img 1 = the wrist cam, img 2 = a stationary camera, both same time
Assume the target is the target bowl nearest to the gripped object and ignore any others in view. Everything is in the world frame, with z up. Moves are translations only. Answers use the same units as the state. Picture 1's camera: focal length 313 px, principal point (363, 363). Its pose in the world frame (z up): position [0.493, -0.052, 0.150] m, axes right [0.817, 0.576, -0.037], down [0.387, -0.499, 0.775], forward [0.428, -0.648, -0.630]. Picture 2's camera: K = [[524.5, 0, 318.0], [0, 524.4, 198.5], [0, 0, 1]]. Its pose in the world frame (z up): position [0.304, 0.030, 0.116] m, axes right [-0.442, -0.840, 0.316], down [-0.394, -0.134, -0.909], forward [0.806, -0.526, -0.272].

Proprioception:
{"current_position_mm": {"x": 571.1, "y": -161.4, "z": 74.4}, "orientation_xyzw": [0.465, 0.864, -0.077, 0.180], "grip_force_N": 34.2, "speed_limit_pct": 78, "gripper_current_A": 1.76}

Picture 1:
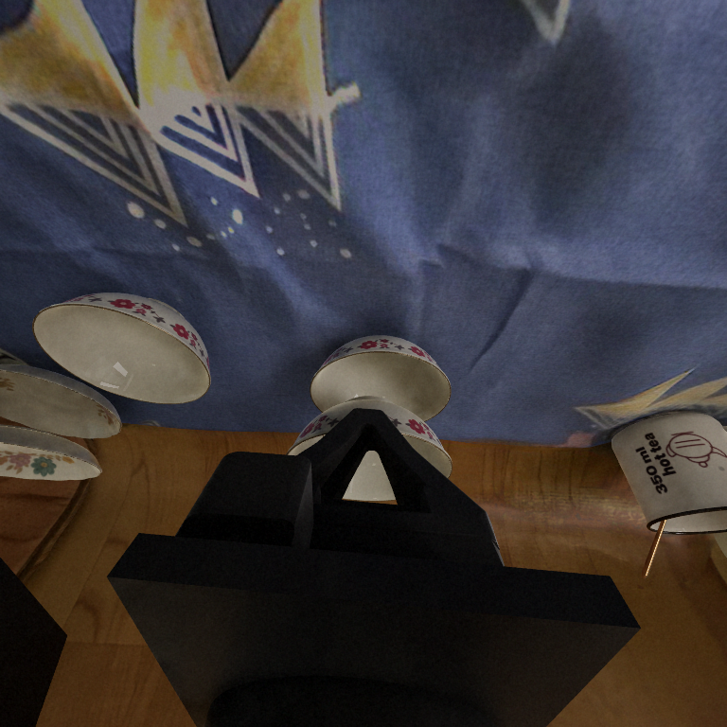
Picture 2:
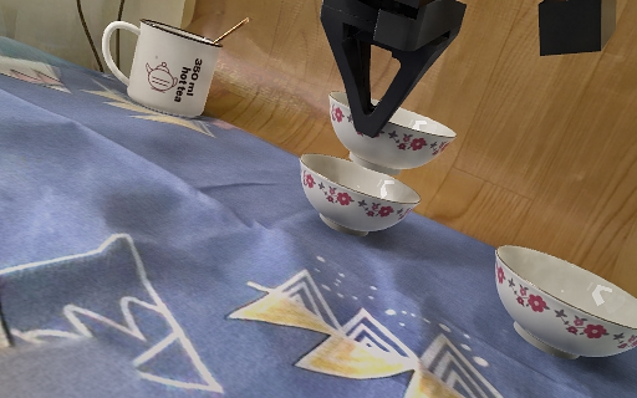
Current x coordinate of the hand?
571.1
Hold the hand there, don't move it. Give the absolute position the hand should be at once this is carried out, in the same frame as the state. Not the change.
{"x": 571.1, "y": -161.4, "z": 74.4}
